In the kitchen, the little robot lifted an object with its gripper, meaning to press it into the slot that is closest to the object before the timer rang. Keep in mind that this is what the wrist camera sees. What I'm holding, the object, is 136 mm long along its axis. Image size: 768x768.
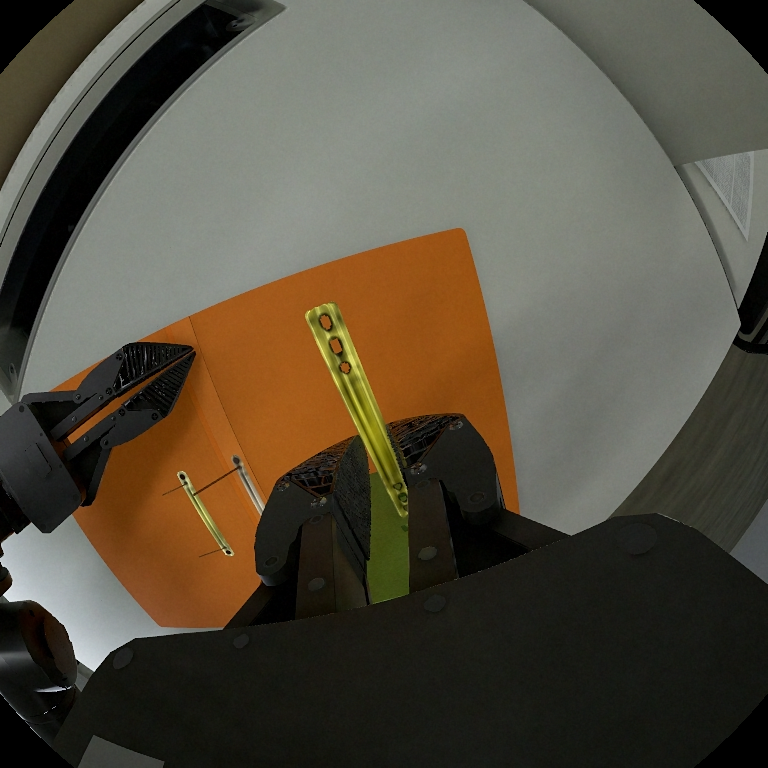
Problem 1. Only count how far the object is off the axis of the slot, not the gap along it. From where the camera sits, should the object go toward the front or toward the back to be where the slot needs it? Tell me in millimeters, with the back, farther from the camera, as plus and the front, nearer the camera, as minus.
-2 mm
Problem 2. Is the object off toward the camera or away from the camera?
away from the camera
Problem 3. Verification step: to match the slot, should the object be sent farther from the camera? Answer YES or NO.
NO
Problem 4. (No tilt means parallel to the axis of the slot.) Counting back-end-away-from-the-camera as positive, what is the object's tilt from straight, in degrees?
-15 degrees
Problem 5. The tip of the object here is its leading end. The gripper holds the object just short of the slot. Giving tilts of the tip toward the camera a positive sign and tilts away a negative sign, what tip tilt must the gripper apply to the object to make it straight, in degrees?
+15°
